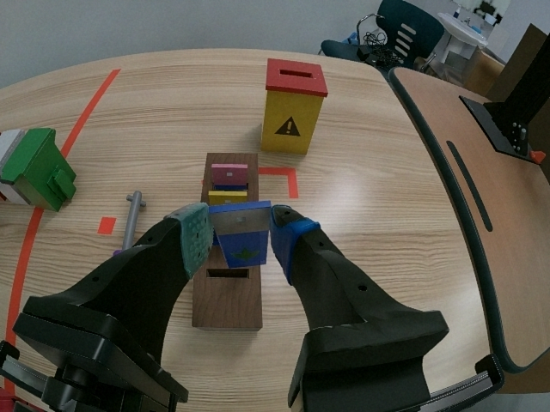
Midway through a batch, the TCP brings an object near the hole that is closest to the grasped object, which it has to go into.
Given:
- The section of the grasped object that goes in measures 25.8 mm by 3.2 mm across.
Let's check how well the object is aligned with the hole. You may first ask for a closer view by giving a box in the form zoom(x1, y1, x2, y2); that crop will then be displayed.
zoom(180, 170, 310, 300)
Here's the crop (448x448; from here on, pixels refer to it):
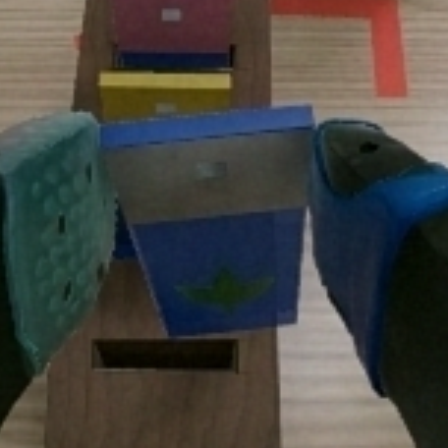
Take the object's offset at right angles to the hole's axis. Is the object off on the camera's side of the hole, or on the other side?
the other side
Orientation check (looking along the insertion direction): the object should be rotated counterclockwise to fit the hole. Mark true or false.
False
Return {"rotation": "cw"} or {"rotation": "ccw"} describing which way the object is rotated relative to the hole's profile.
{"rotation": "ccw"}
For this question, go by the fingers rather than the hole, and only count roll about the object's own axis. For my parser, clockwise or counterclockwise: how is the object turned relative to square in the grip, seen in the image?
counterclockwise
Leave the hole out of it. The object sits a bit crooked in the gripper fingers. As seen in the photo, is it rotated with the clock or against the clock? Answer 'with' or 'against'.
against
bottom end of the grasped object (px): [231, 324]
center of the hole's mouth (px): [163, 356]
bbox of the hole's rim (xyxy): [90, 339, 236, 372]
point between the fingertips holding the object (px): [215, 120]
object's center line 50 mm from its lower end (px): [217, 217]
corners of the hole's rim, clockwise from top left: [92, 339], [235, 341], [236, 372], [90, 370]
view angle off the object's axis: 18.4°
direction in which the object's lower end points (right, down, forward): [-0.06, 0.52, 0.85]
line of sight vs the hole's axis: 16.0°
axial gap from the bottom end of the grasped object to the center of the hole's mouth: 3 mm
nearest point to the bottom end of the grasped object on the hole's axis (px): [162, 351]
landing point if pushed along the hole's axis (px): [231, 329]
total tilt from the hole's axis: 3.4°
